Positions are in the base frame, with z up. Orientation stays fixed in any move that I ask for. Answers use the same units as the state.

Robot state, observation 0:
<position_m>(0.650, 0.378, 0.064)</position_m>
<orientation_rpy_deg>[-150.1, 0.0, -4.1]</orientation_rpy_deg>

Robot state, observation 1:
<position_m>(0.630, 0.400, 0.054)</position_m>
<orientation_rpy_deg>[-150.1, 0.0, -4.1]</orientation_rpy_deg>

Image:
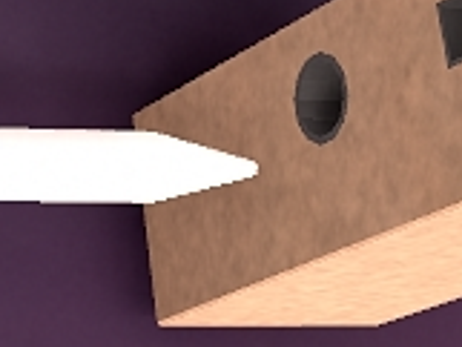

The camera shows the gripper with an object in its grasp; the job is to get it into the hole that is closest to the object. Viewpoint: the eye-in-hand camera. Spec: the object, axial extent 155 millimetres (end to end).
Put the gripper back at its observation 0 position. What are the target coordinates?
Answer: (0.650, 0.378, 0.064)
